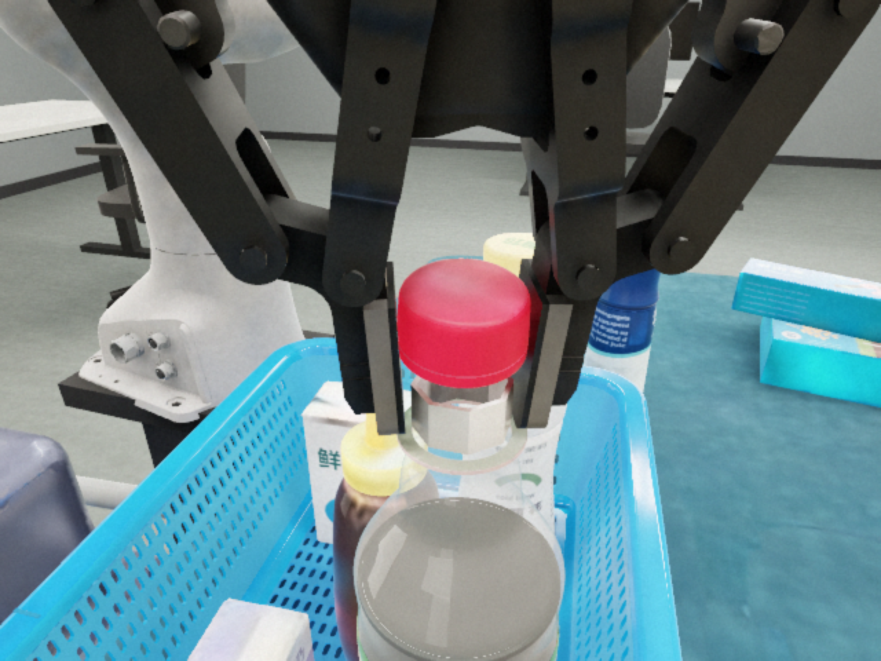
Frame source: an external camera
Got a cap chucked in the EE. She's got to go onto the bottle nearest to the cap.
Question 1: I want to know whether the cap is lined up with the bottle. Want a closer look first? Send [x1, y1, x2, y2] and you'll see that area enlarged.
[320, 210, 560, 450]
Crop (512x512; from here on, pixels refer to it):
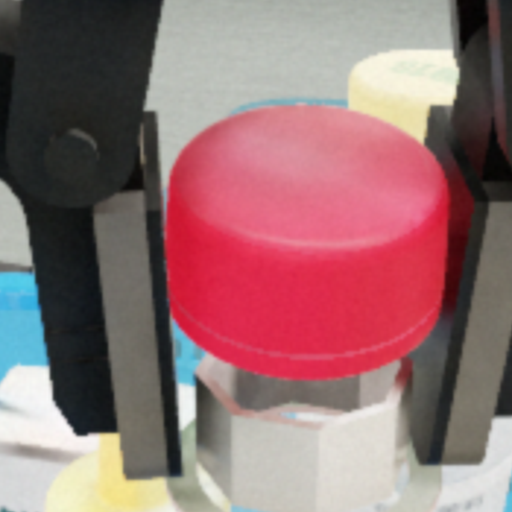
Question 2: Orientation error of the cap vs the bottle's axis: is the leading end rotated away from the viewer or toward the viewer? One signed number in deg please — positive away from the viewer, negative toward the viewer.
+10
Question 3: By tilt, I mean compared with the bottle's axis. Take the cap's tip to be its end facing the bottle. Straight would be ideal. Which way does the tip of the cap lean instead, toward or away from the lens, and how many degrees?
Away from the lens, 10°
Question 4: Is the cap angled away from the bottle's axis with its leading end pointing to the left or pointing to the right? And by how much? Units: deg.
left, 2°
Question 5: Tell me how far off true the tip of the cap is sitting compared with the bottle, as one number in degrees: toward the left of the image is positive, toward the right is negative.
2°
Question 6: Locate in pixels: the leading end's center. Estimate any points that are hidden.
[302, 287]
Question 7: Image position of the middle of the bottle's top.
[305, 366]
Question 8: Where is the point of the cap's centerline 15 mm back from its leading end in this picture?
[309, 174]
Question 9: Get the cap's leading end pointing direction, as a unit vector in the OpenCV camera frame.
[-0.02, 0.79, 0.61]
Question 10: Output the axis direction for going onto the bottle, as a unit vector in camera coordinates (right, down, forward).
[0.00, 0.89, 0.45]
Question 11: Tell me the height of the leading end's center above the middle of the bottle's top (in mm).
10.2 mm
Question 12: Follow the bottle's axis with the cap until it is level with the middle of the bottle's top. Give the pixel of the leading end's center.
[300, 365]
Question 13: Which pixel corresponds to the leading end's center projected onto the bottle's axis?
[307, 288]
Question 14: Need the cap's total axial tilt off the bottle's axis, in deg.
11°
